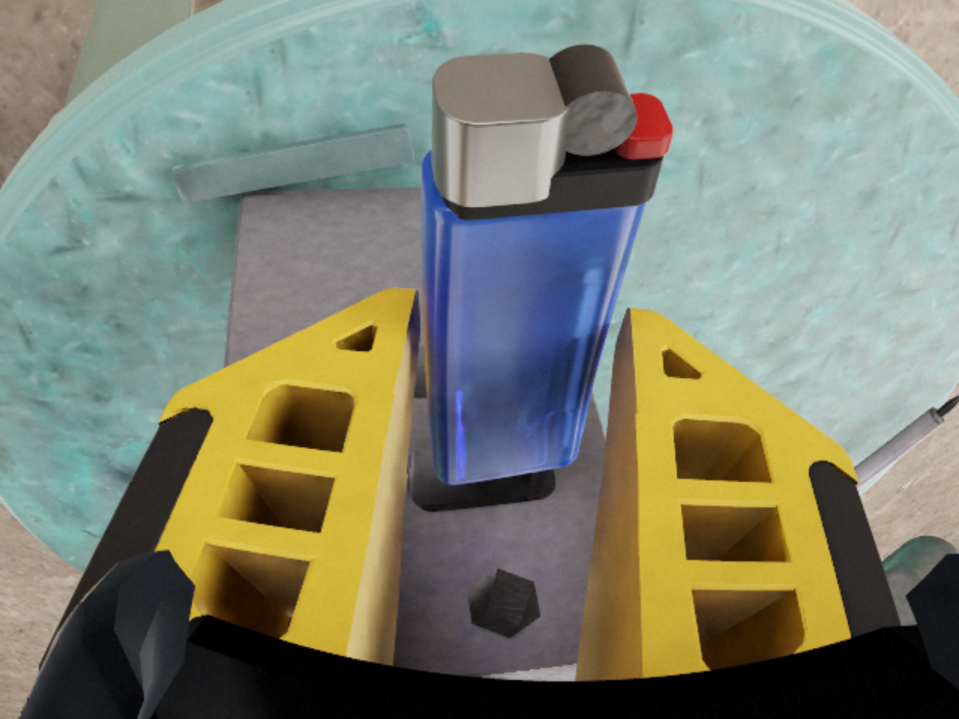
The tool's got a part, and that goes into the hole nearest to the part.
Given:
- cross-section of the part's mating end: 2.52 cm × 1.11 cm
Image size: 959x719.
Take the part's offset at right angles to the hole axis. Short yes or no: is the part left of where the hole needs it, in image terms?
No
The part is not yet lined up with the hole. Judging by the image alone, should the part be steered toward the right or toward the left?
Toward the left
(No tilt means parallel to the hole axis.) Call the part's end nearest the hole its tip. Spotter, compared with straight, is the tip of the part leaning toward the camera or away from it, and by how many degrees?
Away from the camera, 7°
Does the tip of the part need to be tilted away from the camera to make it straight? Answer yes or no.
no
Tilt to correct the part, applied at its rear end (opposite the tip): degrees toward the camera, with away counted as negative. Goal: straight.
-7°
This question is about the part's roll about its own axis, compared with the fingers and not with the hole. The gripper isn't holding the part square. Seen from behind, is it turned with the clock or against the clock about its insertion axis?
It's turned against the clock.
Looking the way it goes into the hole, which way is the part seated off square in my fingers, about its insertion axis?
Counterclockwise
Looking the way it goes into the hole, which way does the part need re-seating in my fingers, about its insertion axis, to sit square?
Clockwise
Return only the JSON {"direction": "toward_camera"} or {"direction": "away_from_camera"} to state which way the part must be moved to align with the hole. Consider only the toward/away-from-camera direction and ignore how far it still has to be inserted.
{"direction": "away_from_camera"}
